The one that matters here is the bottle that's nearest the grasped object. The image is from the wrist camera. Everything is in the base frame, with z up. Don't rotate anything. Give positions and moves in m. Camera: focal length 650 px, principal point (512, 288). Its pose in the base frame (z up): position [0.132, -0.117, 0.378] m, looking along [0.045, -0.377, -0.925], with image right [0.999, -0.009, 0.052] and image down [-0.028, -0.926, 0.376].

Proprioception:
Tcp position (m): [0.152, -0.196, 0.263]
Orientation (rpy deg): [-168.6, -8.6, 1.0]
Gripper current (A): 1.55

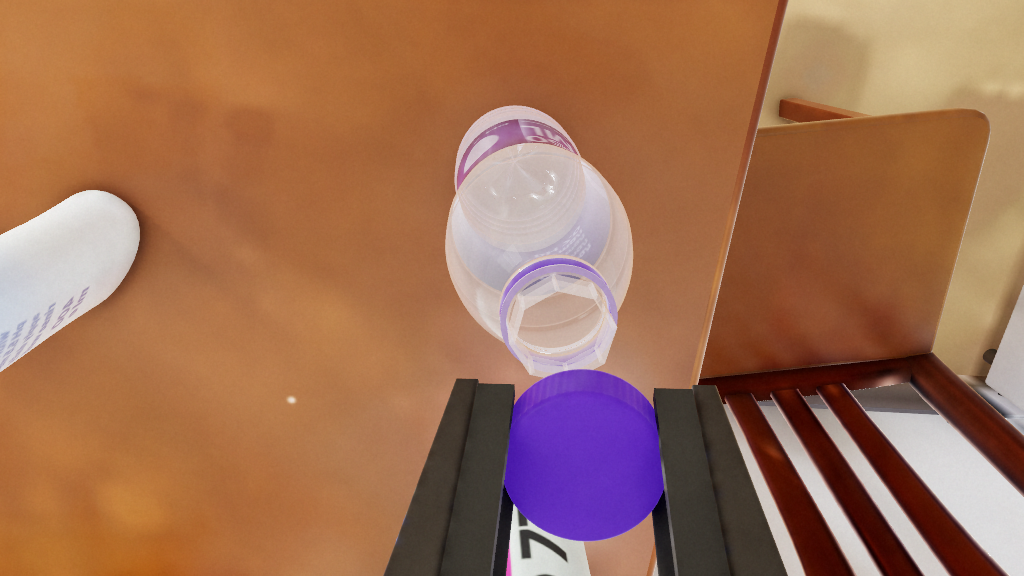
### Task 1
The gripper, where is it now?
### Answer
[0.152, -0.196, 0.263]

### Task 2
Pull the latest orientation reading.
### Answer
[-168.6, -8.6, 1.0]
